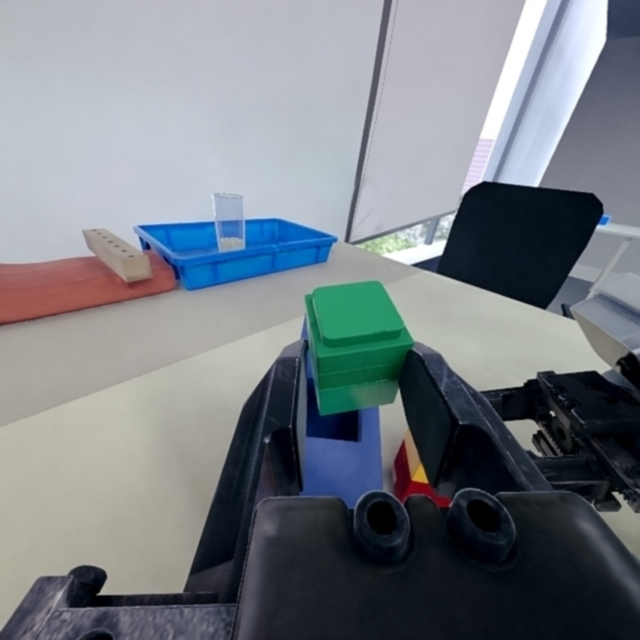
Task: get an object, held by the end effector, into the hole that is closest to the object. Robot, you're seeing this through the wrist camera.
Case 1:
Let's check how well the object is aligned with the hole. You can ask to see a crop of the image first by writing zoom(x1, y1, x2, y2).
zoom(230, 260, 470, 500)
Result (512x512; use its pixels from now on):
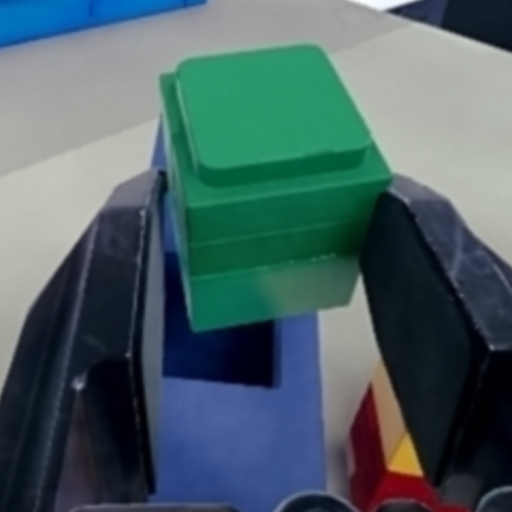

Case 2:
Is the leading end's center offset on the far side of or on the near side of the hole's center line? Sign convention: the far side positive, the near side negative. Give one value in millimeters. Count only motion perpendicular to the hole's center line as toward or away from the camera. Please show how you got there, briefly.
Leading end at (253, 250), hole at (215, 313)
Gap along the axis ≈ 30.6 mm
Pushed straight in, it lands at (247, 311)
Its miss has a component of 4.4 px to the far side
Scale that way ≈ 3.79 px/mm
Offset = 4.4 / 3.79 = 1.2 mm
Answer: 1.2

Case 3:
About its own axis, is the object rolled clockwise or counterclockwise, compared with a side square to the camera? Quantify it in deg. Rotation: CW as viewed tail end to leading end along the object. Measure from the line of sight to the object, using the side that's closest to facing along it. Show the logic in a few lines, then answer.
Across its leading end, its midline runs from (179, 262) to (324, 239)
Square to the camera, that would run from (179, 242) to (329, 259)
So it's rolled about 18° counterclockwise
Answer: 18° counterclockwise

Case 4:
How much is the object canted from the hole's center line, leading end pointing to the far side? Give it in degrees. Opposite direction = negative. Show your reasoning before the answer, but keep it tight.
Leading end at (253, 250)
30 mm back along its center line: (262, 154)
If it were straight, that would be at (261, 163)
The difference has a component of 9.6 px to the far side
At about 4.45 px/mm, that's 9.6 / 4.45 = 2.2 mm
Its tail end leans asin(2.2 / 30) = 4° that way, so its leading end points to the near side
Answer: -4

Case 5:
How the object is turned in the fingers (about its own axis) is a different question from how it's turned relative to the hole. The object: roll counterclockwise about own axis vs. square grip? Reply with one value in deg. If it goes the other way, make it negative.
9

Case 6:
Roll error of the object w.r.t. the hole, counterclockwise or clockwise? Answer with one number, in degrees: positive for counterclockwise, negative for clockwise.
16

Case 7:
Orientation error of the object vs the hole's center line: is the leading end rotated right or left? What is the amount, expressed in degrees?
0°

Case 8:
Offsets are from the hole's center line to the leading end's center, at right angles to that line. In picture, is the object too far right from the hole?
Yes

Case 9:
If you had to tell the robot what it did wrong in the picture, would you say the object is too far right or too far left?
I'd say it's too far right.

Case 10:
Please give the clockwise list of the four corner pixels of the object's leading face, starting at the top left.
(169, 203), (302, 184), (351, 306), (191, 333)
